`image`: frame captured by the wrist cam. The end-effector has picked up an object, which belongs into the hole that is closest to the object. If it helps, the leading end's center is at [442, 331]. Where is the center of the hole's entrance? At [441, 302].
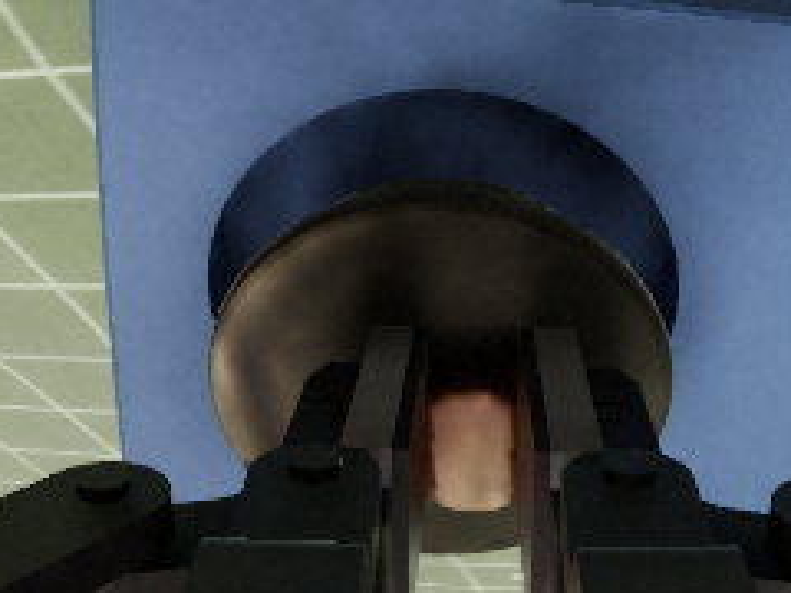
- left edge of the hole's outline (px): [207, 287]
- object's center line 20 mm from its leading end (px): [438, 430]
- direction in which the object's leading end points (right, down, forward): [-0.02, -0.48, 0.88]
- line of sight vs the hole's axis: 36°
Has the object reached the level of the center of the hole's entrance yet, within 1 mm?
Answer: yes
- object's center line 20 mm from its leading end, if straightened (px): [437, 429]
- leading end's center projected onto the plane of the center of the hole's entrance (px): [442, 330]
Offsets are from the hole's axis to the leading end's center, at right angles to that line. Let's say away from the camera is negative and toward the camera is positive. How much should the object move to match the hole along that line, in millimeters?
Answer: +4.7 mm
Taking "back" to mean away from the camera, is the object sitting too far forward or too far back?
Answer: too far back
